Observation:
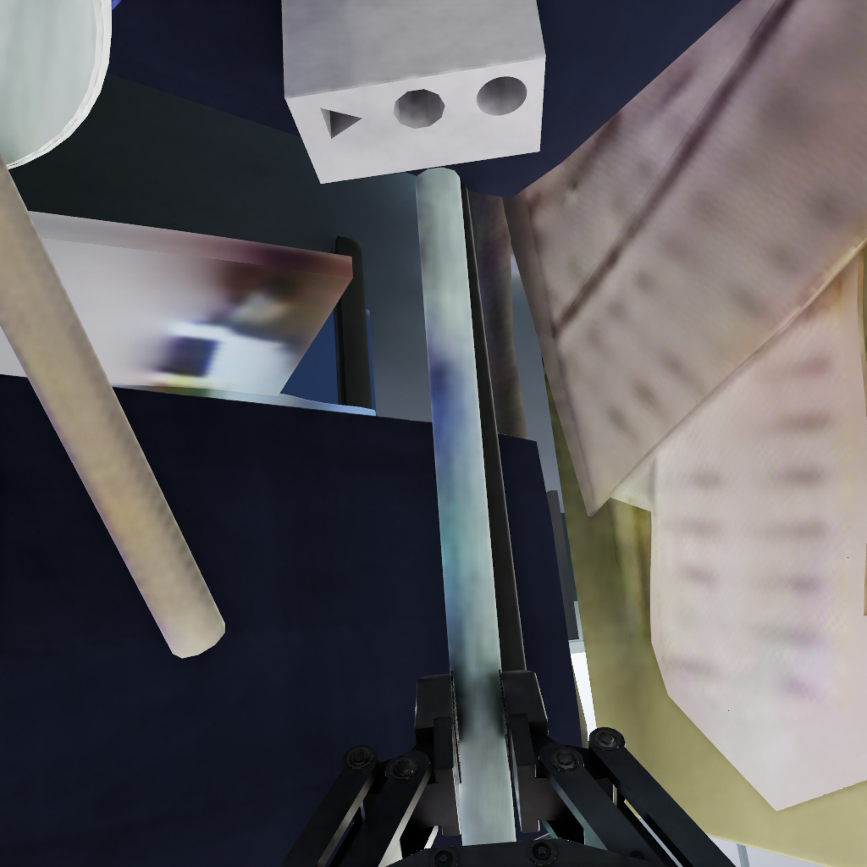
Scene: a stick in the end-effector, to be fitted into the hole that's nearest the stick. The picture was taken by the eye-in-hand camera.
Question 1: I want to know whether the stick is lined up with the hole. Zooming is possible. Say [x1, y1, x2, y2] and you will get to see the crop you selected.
[260, 20, 610, 370]
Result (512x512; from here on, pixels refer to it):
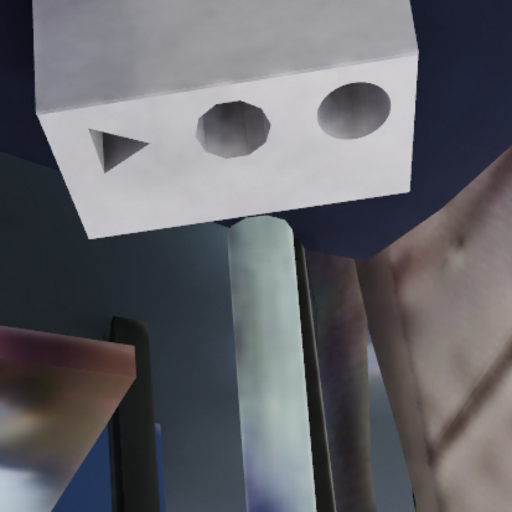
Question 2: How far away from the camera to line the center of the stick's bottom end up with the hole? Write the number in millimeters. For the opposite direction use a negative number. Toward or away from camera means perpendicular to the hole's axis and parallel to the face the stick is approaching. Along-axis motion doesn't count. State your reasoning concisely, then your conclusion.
Leading end at (259, 233), hole at (233, 130)
Gap along the axis ≈ 21.4 mm
Pushed straight in, it lands at (250, 145)
Its miss has a component of 16.9 px away from the camera
Scale that way ≈ 3.68 px/mm
Offset = 16.9 / 3.68 = 4.6 mm
Answer: -4.6
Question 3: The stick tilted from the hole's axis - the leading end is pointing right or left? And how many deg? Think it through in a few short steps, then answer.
Leading end at (259, 233)
30 mm back along its center line: (270, 376)
If it were straight, that would be at (274, 367)
The difference has a component of 4.0 px left
At about 5.26 px/mm, that's 4.0 / 5.26 = 0.8 mm
Its back end leans asin(0.8 / 30) = 2° that way, so its leading end points right
Answer: 2° right
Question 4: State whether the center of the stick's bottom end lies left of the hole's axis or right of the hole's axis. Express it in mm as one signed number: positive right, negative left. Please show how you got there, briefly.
Leading end at (259, 233), hole at (233, 130)
Gap along the axis ≈ 21.4 mm
Pushed straight in, it lands at (250, 145)
Its miss has a component of 15.6 px right
Scale that way ≈ 4.96 px/mm
Offset = 15.6 / 4.96 = 3.1 mm
Answer: 3.1
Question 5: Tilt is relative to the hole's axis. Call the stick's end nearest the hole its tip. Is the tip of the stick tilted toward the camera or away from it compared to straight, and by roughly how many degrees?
Toward the camera, 7°
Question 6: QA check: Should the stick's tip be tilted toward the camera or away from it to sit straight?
The tip should be tilted 7° away from the camera.
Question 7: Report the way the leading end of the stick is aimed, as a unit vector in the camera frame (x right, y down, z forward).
[-0.07, -0.98, 0.18]
